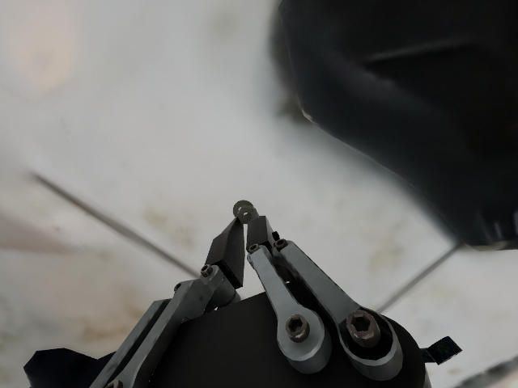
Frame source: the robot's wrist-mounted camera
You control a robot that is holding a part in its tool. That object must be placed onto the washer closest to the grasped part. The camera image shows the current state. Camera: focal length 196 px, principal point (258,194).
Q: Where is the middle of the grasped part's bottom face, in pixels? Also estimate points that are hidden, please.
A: (247,212)
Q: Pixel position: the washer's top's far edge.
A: (242,221)
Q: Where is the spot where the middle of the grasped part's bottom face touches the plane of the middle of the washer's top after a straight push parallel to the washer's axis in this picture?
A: (247,211)
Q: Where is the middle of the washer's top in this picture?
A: (243,211)
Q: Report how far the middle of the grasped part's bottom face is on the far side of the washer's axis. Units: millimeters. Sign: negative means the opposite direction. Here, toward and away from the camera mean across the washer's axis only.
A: +0.1
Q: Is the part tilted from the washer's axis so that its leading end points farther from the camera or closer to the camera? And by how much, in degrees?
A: Unclear from this view: somewhere between 33° closer and 2° closer. A closer look or another angle would help.
